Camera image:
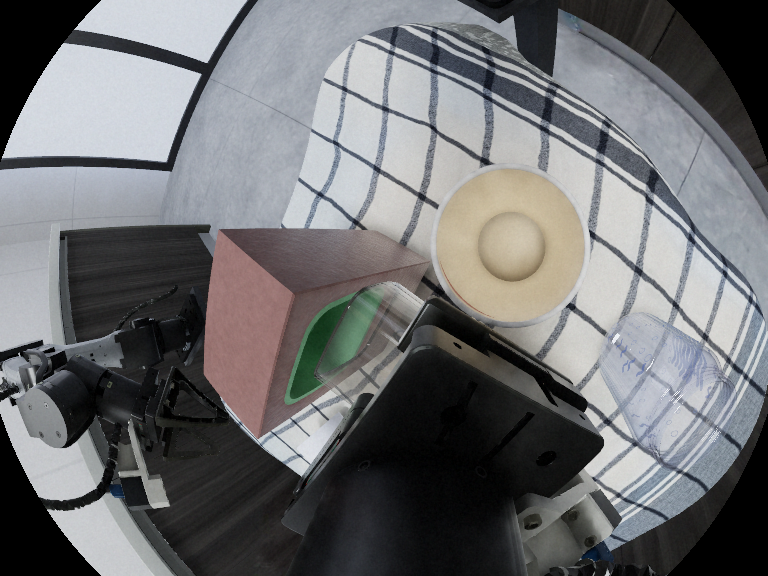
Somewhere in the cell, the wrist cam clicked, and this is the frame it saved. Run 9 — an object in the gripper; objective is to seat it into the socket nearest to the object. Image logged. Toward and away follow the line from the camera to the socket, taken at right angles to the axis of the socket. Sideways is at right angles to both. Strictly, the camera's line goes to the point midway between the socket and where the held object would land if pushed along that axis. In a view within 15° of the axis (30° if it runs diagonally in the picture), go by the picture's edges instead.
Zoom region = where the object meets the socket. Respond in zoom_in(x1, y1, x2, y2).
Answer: zoom_in(240, 210, 480, 450)
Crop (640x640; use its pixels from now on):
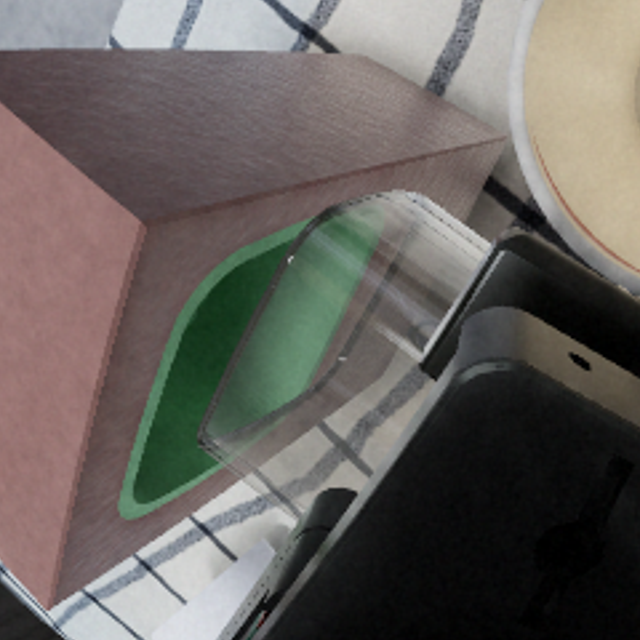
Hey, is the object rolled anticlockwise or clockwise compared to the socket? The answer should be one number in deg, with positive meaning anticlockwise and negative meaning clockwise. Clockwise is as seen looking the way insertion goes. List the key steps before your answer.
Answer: Across its leading end, its midline runs from (259, 423) to (386, 190)
Matched to the socket, that would run from (268, 418) to (378, 191)
So it's rolled about 7° clockwise
So: -7
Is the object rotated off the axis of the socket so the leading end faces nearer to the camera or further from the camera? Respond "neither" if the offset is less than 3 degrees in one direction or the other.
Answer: neither
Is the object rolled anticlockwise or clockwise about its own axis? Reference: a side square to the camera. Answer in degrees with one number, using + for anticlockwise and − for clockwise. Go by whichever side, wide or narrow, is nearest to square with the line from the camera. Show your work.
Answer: Across its leading end, its midline runs from (259, 423) to (386, 190)
Square to the camera, that would run from (229, 431) to (405, 200)
So it's rolled about 26° anticlockwise
So: 26
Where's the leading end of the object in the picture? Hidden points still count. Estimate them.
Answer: (317, 316)
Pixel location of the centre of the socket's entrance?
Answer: (259, 361)
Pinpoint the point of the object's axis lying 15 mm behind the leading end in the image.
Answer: (370, 355)
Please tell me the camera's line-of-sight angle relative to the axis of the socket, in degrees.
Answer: 70
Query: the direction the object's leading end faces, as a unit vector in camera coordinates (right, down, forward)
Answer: [-0.79, -0.53, 0.32]
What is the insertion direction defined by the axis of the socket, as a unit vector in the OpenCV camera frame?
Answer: [-0.80, -0.51, 0.32]
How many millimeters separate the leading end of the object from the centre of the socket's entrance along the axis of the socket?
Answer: 3.2 mm
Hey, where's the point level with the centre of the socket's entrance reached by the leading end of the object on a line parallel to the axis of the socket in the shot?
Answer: (307, 308)
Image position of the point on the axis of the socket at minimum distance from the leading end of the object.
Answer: (269, 370)
